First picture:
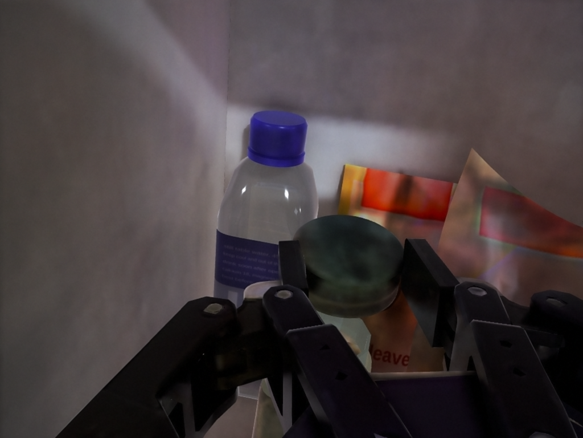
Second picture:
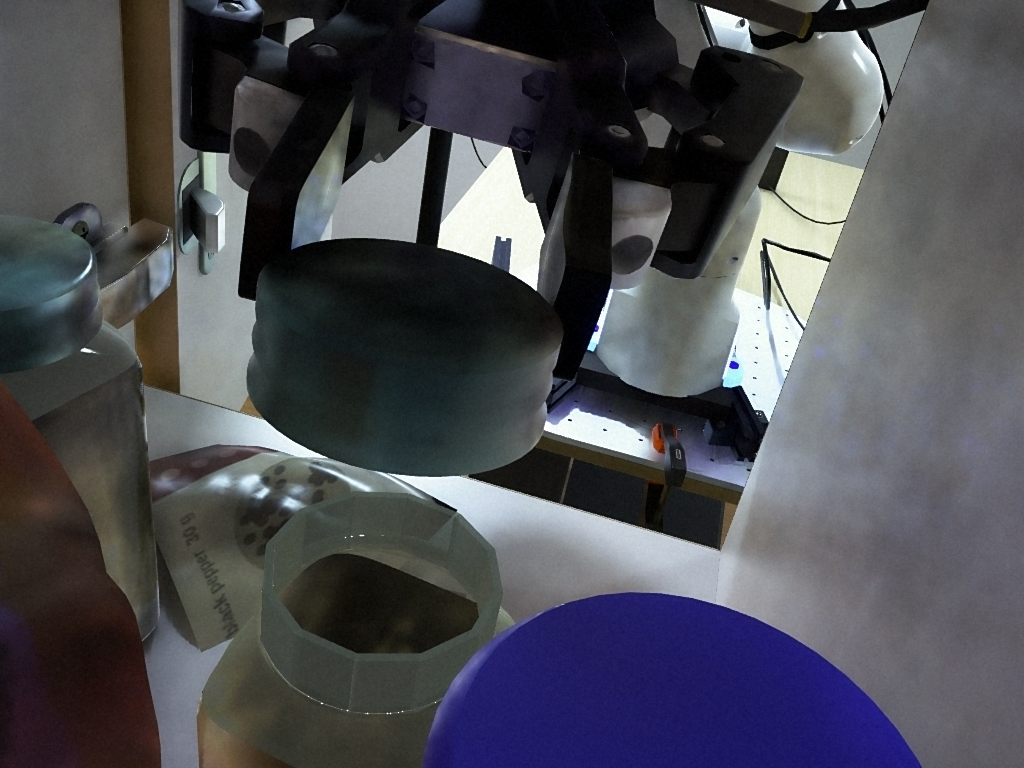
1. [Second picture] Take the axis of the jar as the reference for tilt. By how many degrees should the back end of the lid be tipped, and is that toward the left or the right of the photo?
2°, toward the left.
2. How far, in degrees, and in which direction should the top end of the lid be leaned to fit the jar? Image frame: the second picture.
2° to the left
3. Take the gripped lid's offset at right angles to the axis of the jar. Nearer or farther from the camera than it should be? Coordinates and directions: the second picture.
farther
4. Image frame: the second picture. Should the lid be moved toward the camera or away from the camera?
toward the camera
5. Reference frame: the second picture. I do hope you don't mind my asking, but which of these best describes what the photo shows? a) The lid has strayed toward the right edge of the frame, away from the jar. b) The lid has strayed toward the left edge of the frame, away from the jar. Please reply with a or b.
b
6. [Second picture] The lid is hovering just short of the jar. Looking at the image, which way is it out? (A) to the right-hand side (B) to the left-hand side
B
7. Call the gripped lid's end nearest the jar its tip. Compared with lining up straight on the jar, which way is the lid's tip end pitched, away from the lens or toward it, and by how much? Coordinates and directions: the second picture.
Toward the lens, 6°
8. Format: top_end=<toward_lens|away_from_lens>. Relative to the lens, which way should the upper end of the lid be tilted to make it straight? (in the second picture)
top_end=toward_lens
